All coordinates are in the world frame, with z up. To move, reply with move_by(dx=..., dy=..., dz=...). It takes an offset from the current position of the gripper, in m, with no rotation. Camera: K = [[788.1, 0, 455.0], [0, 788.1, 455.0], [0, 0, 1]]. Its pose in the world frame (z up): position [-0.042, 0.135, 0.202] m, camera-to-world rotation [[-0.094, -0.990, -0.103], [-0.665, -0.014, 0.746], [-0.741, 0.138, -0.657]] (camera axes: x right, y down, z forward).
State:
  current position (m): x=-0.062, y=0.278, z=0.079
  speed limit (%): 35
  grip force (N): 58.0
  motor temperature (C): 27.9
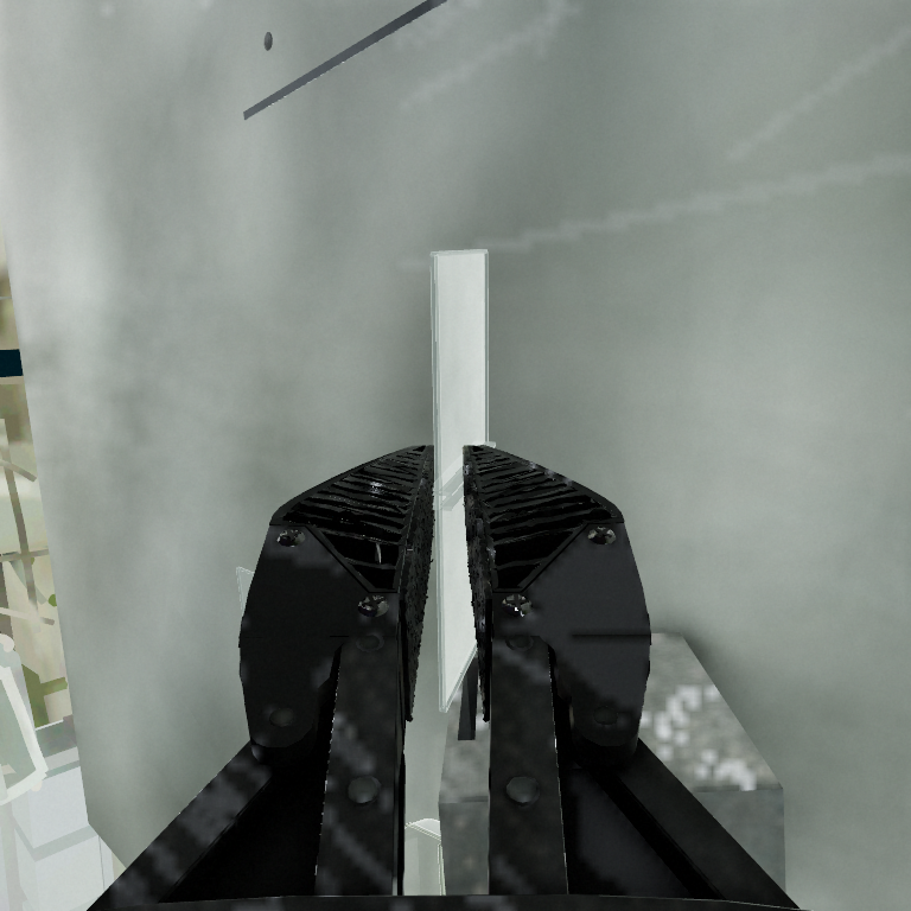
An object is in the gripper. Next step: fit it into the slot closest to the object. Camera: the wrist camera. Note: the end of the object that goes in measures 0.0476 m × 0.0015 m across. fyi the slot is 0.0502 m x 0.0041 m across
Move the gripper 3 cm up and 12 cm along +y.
move_by(dx=0.000, dy=0.120, dz=0.030)
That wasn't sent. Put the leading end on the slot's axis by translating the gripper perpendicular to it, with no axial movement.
move_by(dx=0.000, dy=-0.004, dz=0.003)
